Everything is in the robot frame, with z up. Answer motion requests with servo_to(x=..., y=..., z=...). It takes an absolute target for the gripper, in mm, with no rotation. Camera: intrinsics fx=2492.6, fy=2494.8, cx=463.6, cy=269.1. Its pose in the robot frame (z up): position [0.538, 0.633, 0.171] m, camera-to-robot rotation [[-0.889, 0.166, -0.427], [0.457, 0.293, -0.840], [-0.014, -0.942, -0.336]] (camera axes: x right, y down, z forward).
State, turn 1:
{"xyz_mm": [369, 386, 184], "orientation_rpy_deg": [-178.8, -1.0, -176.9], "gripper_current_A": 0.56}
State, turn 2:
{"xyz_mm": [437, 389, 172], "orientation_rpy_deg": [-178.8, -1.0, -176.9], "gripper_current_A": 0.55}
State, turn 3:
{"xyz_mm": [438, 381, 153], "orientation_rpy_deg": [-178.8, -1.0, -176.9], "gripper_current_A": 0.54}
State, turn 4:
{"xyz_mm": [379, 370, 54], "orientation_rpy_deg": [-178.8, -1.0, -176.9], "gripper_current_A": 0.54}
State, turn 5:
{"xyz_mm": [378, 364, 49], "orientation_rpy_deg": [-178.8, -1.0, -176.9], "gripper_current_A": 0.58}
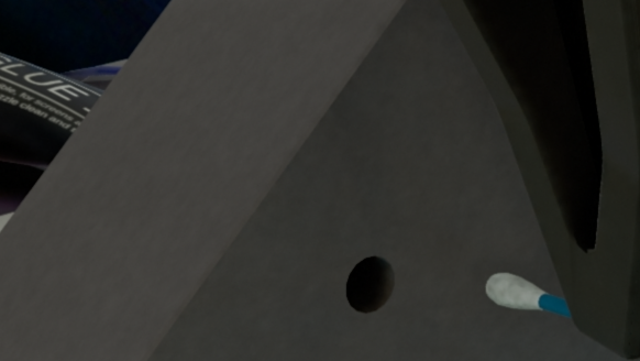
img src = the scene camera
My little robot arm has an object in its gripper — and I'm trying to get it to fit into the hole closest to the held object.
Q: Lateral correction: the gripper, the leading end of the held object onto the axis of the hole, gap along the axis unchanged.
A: servo_to(x=381, y=365, z=42)
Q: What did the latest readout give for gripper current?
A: 0.58 A
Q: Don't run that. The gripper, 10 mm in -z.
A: servo_to(x=378, y=364, z=39)
